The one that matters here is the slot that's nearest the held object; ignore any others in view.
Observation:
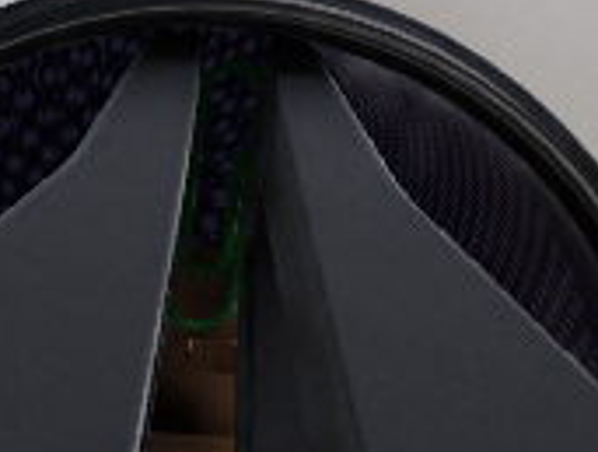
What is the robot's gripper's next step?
Roll the held object 4.5° clockwise, as seen from its rear end. Shift the held object 5 mm right. Then guide it straight in.
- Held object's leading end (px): [193, 330]
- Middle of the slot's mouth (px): [251, 358]
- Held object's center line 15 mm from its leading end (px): [212, 185]
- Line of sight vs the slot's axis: 55.9°
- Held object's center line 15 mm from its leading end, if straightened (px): [209, 184]
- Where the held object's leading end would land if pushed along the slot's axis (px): [191, 352]
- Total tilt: 1.4°
